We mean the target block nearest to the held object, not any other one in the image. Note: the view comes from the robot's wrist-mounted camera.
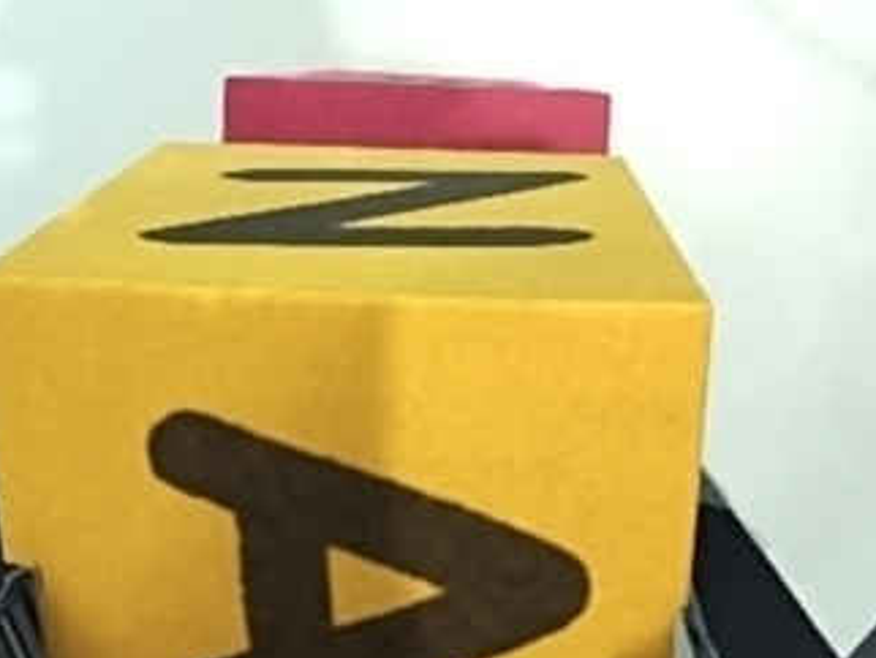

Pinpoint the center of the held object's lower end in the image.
[389, 368]
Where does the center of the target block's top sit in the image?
[410, 278]
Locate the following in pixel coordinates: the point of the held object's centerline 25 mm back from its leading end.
[368, 468]
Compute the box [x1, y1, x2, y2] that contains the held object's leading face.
[162, 140, 625, 564]
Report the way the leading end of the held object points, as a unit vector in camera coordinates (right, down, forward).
[-0.06, -0.14, 0.99]
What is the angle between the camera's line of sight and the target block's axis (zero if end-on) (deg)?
10.5
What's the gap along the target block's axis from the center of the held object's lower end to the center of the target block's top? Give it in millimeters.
Can't tell exactly from nearly end-on: probably 12 to 28 mm. A look from the side would help.
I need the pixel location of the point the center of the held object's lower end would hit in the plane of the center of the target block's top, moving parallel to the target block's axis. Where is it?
[399, 321]
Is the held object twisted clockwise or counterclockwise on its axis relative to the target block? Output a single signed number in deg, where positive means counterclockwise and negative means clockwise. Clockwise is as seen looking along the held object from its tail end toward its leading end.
0.8
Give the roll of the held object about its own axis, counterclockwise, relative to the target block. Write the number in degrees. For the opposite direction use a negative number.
0.8
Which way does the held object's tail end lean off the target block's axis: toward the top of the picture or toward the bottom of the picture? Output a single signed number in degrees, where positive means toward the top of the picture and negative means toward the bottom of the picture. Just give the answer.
-6.6
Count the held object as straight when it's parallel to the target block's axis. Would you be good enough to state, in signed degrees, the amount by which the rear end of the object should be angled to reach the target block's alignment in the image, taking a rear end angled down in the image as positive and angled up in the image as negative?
-6.6°
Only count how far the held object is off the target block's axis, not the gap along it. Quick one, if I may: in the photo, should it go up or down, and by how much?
Up, 6 mm
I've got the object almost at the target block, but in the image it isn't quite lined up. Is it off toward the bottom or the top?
bottom
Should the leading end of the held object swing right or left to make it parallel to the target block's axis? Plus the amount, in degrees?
1.4° left
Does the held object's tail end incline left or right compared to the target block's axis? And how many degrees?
1.4° left
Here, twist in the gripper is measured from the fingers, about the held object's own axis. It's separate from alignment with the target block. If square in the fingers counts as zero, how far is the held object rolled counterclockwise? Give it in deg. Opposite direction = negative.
0.4
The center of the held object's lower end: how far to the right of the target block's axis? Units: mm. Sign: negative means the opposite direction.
-1
